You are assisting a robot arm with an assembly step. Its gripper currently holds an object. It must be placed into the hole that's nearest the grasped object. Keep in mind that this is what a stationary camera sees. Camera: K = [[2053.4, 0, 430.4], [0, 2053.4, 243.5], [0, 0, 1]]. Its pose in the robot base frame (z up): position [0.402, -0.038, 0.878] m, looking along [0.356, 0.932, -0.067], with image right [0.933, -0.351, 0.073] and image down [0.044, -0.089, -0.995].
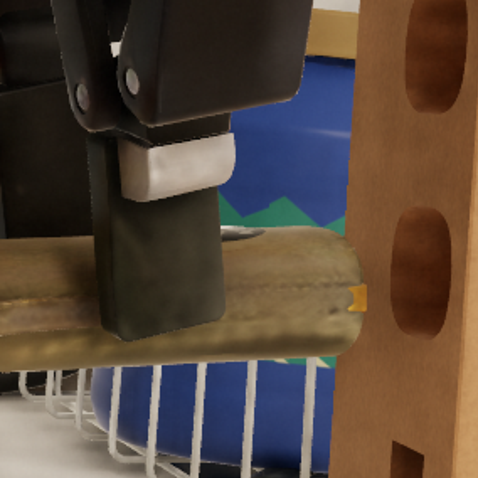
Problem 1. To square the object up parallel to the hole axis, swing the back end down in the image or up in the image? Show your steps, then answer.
Leading end at x=320, y=290
50 mm back along its center line: x=96, y=300
If it were straight, that would be at x=74, y=281
The difference has a component of 18.2 px down in the image
At about 5.26 px/mm, that's 18.2 / 5.26 = 3.5 mm
Its back end leans asin(3.5 / 50) = 4° that way, so its leading end points up in the image
=> up
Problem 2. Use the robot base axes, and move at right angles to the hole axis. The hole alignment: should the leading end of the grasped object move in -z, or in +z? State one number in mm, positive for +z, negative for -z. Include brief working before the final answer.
Move down in the image ≈ -4.5 mm, along [0.00, -0.09, -1.00]
Move away from the camera ≈ -3.6 mm, along [0.00, 1.00, -0.09]
z: -4.5 × -1.0 + -3.6 × -0.09 = 4.8 mm
=> +4.8
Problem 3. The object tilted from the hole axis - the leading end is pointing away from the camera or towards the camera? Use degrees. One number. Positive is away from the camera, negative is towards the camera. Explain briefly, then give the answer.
If it were straight, the object would be seen about 72° from end-on
It's seen about 57° from end-on
Its back end leans 72 - 57 = 15° towards the camera, so its leading end points away from the camera
=> +15
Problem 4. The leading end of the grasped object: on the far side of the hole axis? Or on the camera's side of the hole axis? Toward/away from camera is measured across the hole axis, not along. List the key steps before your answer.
Leading end at x=320, y=290, hole at x=419, y=272
Gap along the axis ≈ 19.8 mm
Pushed straight in, it lands at x=412, y=294
Its miss has a component of 6.1 px away from the camera
Scale that way ≈ 1.71 px/mm
Offset = 6.1 / 1.71 = 3.6 mm
=> far side
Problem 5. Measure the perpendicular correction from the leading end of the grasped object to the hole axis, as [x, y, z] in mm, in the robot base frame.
[0.0, -3.1, 4.9]
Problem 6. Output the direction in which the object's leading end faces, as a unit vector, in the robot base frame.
[0.96, 0.26, 0.05]
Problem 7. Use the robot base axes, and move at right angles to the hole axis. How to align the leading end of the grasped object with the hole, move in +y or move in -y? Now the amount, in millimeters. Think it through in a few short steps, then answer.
Move down in the image ≈ -4.5 mm, along [0.00, -0.09, -1.00]
Move away from the camera ≈ -3.6 mm, along [0.00, 1.00, -0.09]
y: -4.5 × -0.09 + -3.6 × 1.0 = -3.2 mm
=> -y, 3.2 mm
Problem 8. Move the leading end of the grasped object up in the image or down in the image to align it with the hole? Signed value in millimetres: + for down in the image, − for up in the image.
-4.5
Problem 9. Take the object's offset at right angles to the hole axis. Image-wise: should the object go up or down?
Up
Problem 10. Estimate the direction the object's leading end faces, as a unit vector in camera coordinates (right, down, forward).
[0.81, -0.03, 0.59]
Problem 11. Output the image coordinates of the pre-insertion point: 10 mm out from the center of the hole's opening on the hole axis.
x=373, y=270
